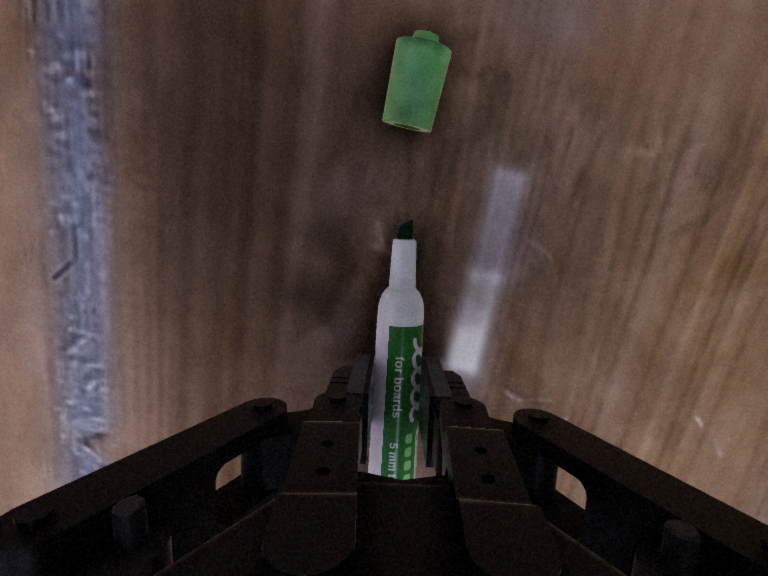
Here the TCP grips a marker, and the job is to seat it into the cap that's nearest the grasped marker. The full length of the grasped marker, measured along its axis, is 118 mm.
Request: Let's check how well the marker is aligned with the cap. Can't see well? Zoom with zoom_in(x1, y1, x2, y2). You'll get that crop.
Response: zoom_in(310, 40, 580, 310)
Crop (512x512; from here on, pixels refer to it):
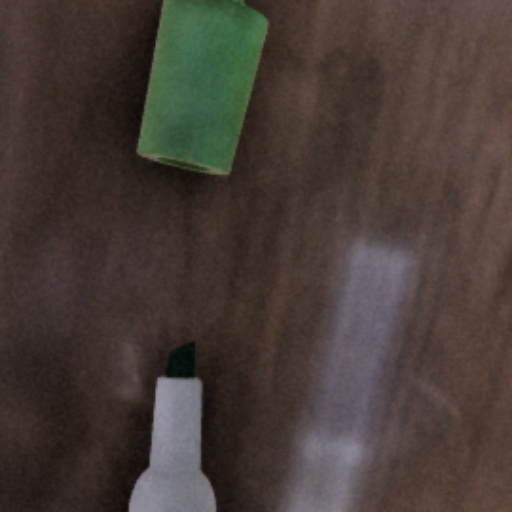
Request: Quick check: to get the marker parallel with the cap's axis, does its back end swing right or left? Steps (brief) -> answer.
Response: Leading end at (186,340)
20 mm back along its center line: (180,452)
If it were straight, that would be at (161,447)
The difference has a component of 18.9 px right
At about 5.48 px/mm, that's 18.9 / 5.48 = 3.4 mm
Its back end leans asin(3.4 / 20) = 10° that way, so its leading end points left
So: left
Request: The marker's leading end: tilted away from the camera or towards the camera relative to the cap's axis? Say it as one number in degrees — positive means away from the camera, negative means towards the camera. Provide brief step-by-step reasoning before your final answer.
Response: If it were straight, the marker would be seen about 97° from end-on
It's seen about 89° from end-on
Its back end leans 97 - 89 = 8° towards the camera, so its leading end points away from the camera
So: 8
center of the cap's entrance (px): (183,164)
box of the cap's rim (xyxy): [154, 157, 211, 171]
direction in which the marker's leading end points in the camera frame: [0.05, -0.99, -0.15]
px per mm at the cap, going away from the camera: 0.6
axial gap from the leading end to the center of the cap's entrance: 28.4 mm
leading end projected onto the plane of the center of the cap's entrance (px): (225,174)
